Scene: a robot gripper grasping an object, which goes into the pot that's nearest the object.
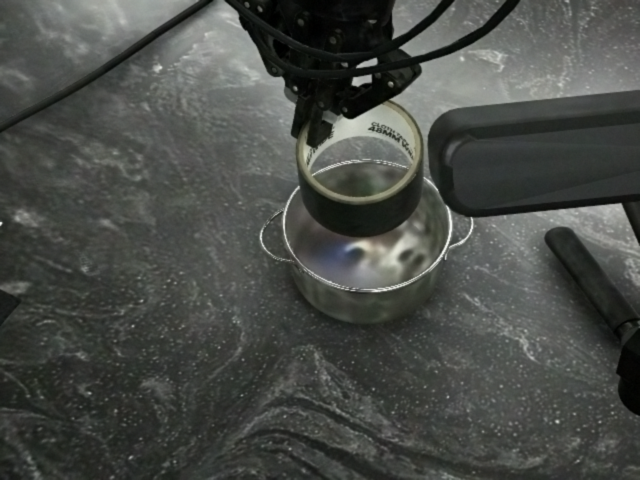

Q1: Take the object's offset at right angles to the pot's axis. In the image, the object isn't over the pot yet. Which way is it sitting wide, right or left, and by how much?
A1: Left, 4 mm
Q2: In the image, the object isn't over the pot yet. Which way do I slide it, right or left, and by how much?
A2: Right, 4 mm
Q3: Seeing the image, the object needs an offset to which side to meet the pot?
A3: The right
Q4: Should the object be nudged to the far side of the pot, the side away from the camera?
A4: No
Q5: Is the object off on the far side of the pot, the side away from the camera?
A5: Yes
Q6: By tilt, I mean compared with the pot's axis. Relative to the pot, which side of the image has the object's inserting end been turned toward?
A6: Right
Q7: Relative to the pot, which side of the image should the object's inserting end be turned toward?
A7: Left
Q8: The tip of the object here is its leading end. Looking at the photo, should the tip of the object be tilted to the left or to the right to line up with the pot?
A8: To the left.
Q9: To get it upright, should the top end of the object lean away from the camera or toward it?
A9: away
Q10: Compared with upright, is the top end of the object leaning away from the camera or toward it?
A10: toward
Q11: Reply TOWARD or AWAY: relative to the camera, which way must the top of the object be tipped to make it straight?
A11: AWAY
